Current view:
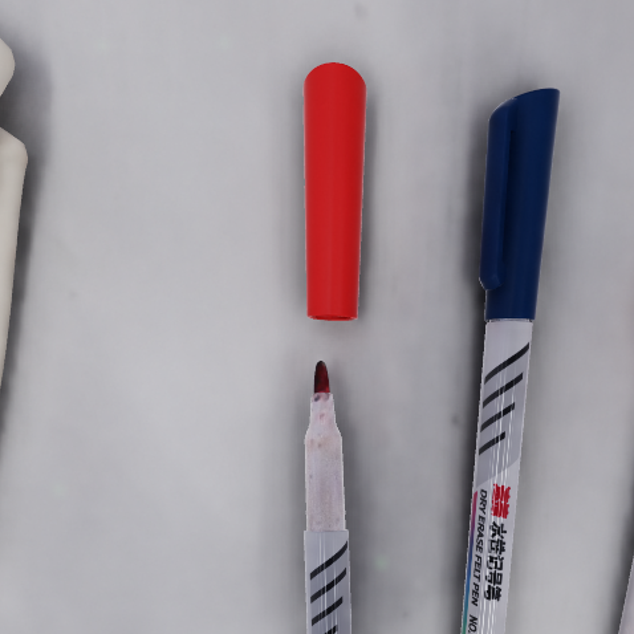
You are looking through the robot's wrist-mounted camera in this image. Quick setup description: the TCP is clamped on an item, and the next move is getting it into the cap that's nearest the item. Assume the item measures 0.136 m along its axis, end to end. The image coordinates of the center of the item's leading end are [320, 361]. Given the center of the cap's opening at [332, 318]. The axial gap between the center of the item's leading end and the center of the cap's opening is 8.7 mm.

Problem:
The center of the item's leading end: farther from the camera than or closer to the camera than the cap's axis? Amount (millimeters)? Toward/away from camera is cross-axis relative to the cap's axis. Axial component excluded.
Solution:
Hard to tell from this view: somewhere between 5 mm closer and 7 mm farther. I'd look again from closer, or from another side.
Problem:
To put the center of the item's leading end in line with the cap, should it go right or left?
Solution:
Right
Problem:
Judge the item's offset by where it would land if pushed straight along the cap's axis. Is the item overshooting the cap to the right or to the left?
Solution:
left
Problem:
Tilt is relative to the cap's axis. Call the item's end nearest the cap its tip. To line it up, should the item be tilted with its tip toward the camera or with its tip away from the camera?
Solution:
Tilt it 10° with its tip toward the camera.
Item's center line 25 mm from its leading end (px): [324, 479]
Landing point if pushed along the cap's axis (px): [321, 316]
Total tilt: 10°
